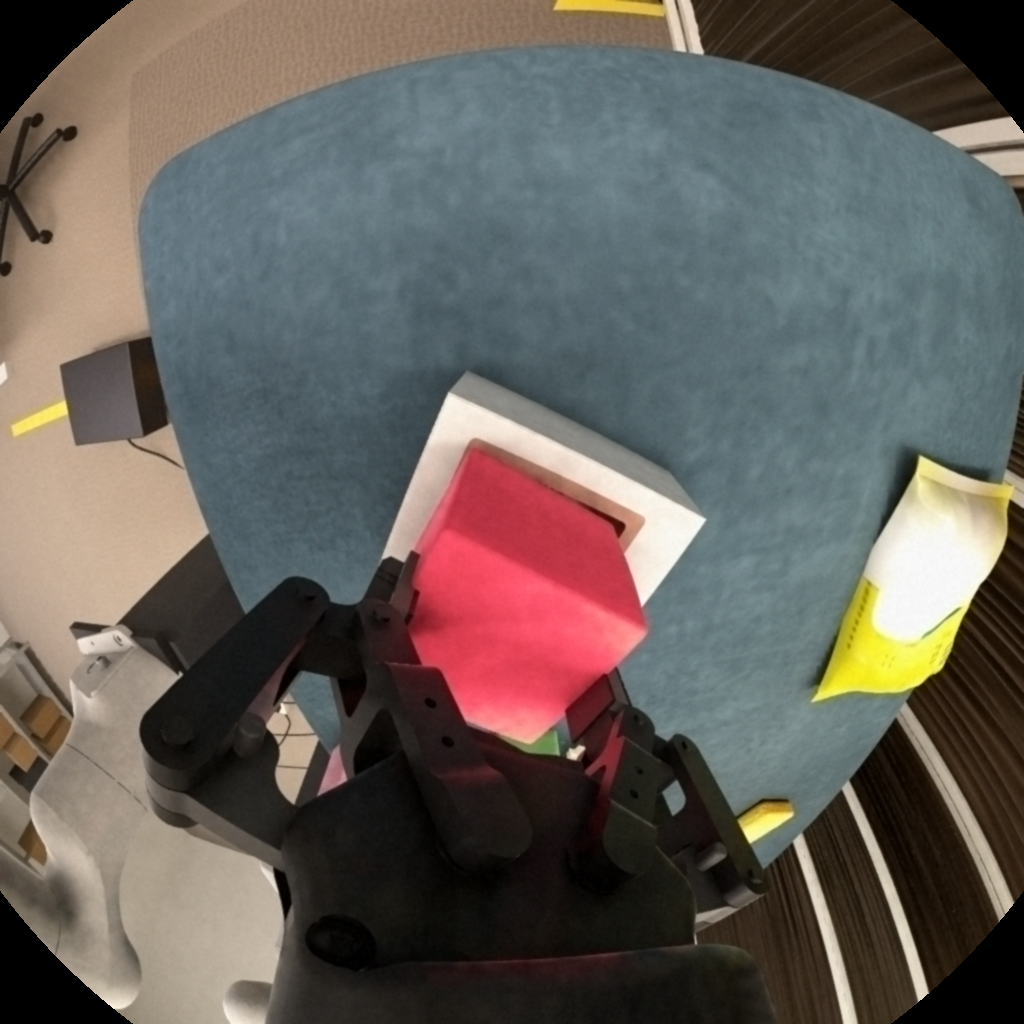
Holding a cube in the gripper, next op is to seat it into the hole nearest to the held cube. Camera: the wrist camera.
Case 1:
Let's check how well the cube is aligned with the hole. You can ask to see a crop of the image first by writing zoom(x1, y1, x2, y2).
zoom(320, 300, 750, 730)
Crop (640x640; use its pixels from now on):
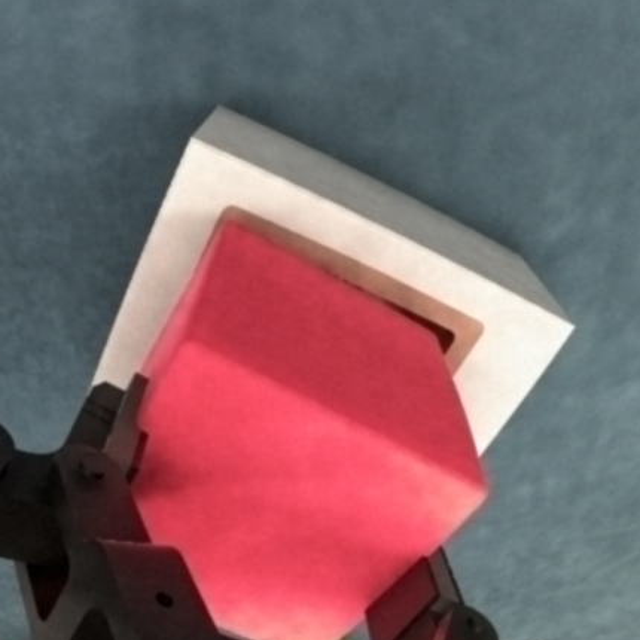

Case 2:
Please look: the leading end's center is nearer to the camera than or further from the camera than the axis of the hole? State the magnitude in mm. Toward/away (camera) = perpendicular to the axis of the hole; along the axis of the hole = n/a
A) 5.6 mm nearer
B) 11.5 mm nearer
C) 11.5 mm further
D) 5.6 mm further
A

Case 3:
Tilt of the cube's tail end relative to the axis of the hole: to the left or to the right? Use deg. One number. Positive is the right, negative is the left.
0

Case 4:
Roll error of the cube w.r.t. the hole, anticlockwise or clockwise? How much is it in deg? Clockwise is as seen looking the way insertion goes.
Clockwise, 5 degrees

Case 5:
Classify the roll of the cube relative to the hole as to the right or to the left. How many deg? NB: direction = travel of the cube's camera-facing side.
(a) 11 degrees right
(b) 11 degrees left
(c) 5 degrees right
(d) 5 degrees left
c

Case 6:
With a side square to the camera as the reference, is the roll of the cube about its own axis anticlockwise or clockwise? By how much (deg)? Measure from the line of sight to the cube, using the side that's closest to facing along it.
Clockwise, 26 degrees
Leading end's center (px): [275, 367]
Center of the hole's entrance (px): [298, 380]
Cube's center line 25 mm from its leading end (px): [271, 416]
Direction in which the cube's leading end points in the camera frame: [0.03, -0.45, 0.89]
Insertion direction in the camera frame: [0.02, -0.45, 0.90]
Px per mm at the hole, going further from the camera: 2.8
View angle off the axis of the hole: 32 degrees
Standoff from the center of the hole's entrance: 2.3 mm
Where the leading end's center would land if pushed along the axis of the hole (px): [275, 363]
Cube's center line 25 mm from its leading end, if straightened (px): [271, 416]
